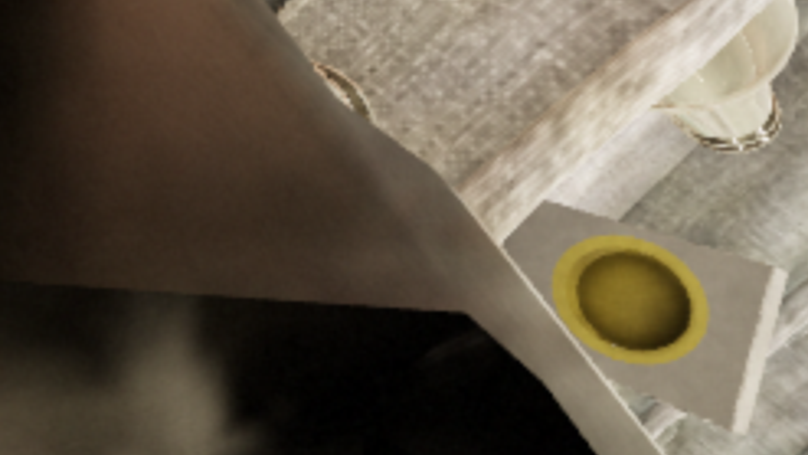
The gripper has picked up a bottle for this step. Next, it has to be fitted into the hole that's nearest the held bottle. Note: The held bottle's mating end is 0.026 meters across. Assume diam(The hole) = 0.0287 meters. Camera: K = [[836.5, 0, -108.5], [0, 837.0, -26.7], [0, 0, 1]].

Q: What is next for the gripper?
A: Swing the bottle's rear end 3.6 degrees right and 9.3 degrees up in the image, pivoting on its leading end. Shift the bottle 0.0045 m left and 0.0057 m down in the image. Then slide it straight in.
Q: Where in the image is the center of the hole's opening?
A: [625, 297]
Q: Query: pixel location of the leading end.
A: [307, 135]
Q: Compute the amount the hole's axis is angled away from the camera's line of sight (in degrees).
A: 14.3 degrees
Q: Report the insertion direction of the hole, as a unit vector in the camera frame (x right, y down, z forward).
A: [0.78, 0.32, 0.53]
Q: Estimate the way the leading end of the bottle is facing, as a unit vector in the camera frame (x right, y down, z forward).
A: [0.81, 0.16, 0.56]
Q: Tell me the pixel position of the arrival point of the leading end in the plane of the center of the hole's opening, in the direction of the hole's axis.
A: [635, 274]
